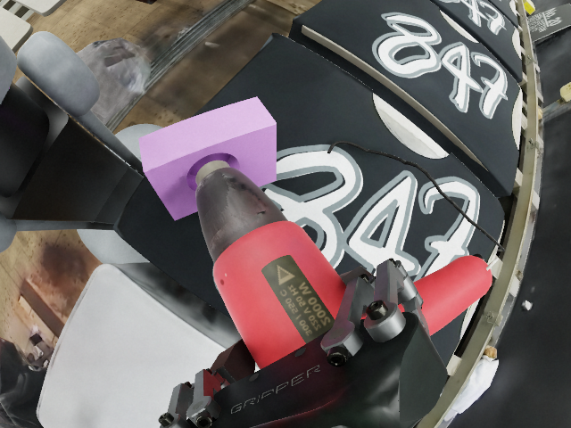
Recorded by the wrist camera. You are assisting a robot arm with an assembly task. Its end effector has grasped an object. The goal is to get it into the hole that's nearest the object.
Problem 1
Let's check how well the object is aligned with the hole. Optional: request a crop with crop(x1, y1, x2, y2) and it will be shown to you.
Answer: crop(80, 20, 420, 360)
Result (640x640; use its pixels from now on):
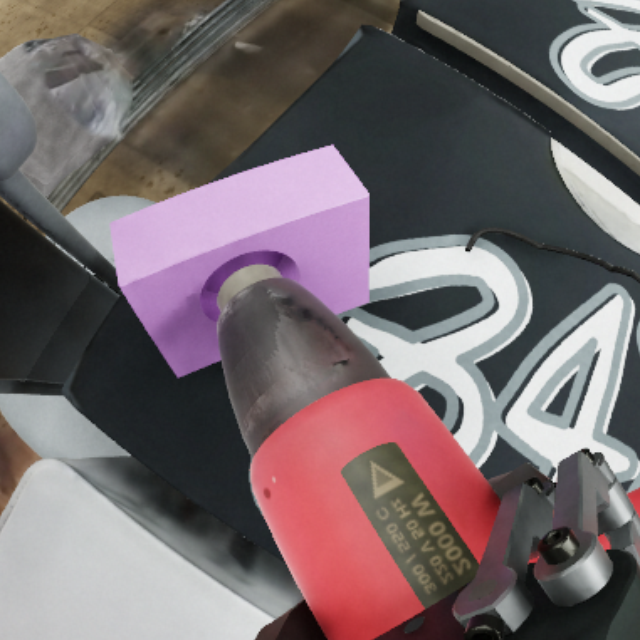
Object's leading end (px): (249, 290)
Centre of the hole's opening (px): (250, 290)
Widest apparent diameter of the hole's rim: 105 px
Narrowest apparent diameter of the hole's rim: 68 px
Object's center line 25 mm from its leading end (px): (270, 328)
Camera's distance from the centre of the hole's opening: 25.2 cm
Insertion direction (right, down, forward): [-0.44, -0.79, 0.43]
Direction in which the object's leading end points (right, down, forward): [-0.52, -0.74, 0.43]
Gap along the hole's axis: 14.5 mm
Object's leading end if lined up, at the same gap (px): (259, 311)
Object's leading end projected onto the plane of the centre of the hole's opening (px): (240, 269)

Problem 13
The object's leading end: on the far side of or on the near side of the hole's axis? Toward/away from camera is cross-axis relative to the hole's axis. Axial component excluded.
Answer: Near side

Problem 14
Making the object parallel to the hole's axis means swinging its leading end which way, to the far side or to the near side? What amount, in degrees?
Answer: 1 degree to the near side
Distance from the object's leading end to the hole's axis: 17.4 mm
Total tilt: 5 degrees
